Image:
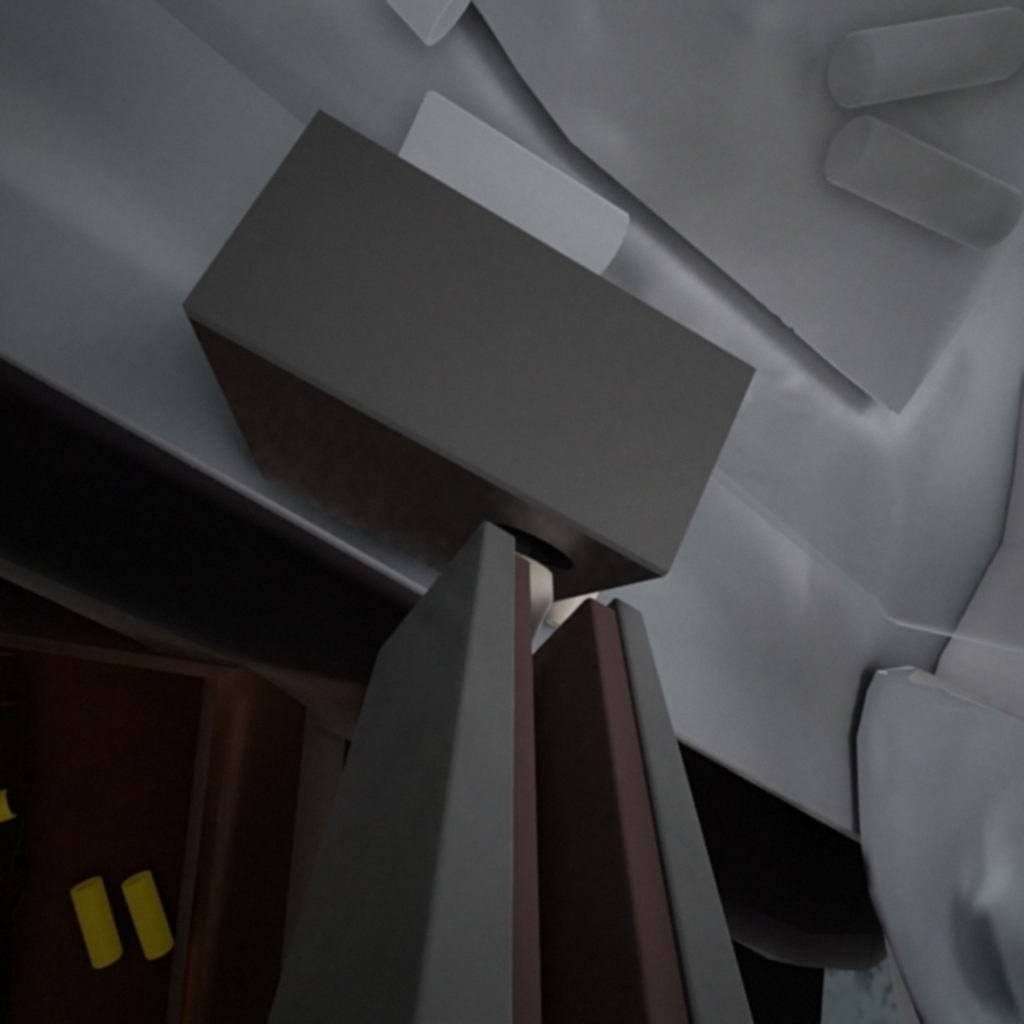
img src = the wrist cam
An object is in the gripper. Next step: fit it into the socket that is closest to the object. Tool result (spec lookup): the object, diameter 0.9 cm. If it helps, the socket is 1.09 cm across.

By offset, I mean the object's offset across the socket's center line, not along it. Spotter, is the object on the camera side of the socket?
Yes
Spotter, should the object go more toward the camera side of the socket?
No
